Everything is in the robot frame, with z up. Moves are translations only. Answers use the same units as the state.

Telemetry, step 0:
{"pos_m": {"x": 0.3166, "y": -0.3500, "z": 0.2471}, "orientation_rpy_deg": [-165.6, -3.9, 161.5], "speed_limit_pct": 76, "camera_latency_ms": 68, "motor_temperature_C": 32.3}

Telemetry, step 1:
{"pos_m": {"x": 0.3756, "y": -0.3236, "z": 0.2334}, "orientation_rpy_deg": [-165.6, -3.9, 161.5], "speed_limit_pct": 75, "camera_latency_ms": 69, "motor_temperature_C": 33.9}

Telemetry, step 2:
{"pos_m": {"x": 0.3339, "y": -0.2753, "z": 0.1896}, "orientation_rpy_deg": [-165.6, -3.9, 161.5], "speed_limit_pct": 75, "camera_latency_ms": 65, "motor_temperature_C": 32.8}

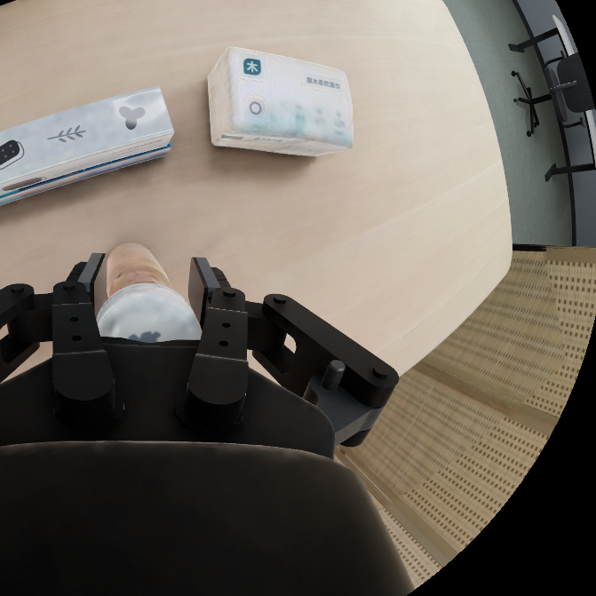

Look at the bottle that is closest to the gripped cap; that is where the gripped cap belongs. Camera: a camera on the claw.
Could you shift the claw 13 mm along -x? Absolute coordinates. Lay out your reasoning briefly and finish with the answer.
Now at {"x": 0.3339, "y": -0.2753, "z": 0.1896}
Move by {"x": -0.0130, "y": 0.0000, "z": 0.0000}
x: 0.3339 - 0.0130 = 0.3209
y: -0.2753 + 0.0000 = -0.2753
z: 0.1896 + 0.0000 = 0.1896
=> {"x": 0.3209, "y": -0.2753, "z": 0.1896}
